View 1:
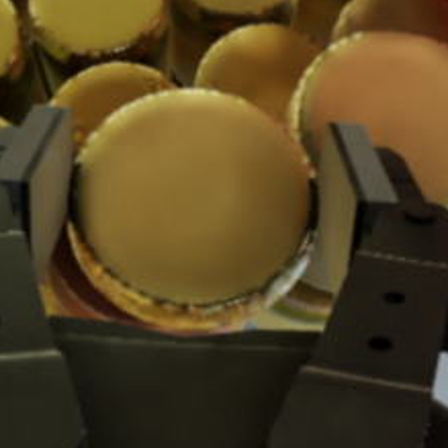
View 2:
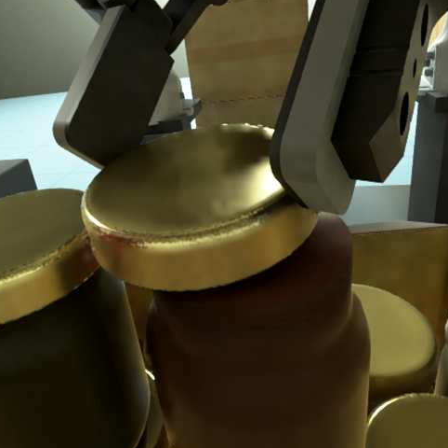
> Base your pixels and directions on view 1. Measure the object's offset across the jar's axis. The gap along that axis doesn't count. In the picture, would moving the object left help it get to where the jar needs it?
Yes
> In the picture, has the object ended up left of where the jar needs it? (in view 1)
No
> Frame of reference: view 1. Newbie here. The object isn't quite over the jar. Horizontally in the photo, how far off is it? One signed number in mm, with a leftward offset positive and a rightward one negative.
-10 mm
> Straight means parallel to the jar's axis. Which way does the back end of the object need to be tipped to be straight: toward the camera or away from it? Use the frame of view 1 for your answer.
The back end needs to be tipped toward the camera.
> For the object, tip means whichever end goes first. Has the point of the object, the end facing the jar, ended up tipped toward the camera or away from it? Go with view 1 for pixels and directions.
Toward the camera
